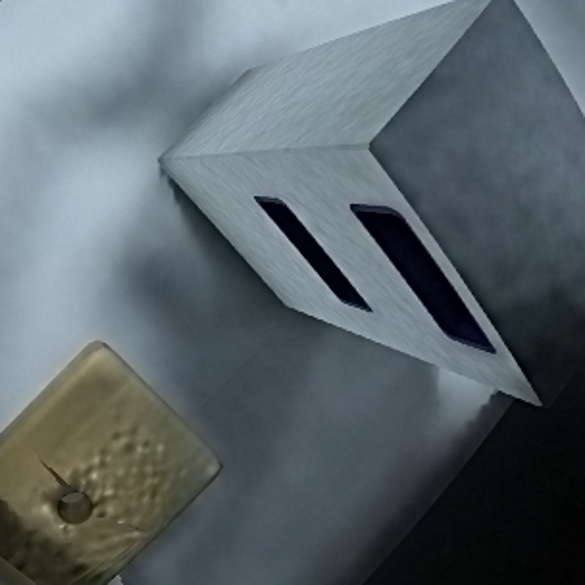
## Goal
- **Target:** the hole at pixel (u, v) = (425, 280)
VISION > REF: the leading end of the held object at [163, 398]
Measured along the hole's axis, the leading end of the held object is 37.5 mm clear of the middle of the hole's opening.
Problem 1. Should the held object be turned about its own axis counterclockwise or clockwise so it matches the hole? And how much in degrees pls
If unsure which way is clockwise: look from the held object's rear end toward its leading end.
clockwise, 9°
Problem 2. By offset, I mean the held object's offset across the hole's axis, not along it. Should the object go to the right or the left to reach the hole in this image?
The right
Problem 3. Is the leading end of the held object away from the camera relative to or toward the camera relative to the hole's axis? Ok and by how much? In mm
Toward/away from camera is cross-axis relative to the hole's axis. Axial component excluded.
away, 2.4 mm
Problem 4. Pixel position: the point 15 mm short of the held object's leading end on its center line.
[87, 473]
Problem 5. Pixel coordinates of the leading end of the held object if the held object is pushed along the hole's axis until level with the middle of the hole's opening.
[340, 211]
